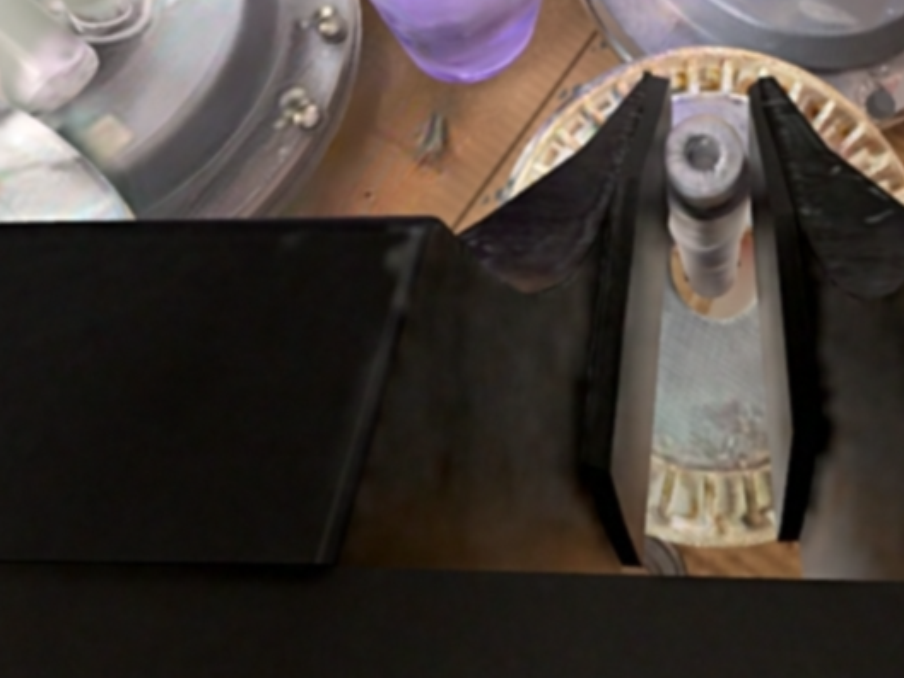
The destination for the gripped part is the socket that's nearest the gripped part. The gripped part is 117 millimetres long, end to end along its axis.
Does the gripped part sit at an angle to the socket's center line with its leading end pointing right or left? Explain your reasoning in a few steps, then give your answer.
Leading end at (710, 270)
50 mm back along its center line: (708, 235)
If it were straight, that would be at (749, 248)
The difference has a component of 40.0 px left
At about 4.5 px/mm, that's 40.0 / 4.5 = 8.9 mm
Its rear end leans asin(8.9 / 50) = 10° that way, so its leading end points right
Answer: right
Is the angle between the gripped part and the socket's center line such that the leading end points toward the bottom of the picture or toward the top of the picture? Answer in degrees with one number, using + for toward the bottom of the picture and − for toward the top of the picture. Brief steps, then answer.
Leading end at (710, 270)
50 mm back along its center line: (708, 235)
If it were straight, that would be at (749, 248)
The difference has a component of 12.3 px toward the top of the picture
At about 4.85 px/mm, that's 12.3 / 4.85 = 2.5 mm
Its rear end leans asin(2.5 / 50) = 3° that way, so its leading end points toward the bottom of the picture
Answer: 3
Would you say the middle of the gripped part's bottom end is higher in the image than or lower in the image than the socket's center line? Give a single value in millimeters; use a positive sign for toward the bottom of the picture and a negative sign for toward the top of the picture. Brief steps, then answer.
Leading end at (710, 270), socket at (720, 265)
Gap along the axis ≈ 4.2 mm
Pushed straight in, it lands at (708, 272)
Its miss has a component of 7.4 px toward the bottom of the picture
Scale that way ≈ 3.91 px/mm
Offset = 7.4 / 3.91 = 1.9 mm
Answer: 1.9
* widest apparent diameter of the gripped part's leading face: 55 px
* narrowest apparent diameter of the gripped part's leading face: 52 px
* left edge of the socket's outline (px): (671, 264)
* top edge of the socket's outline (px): (719, 213)
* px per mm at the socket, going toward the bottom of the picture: 3.9
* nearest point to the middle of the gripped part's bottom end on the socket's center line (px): (723, 263)
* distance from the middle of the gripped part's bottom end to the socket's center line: 4.0 mm
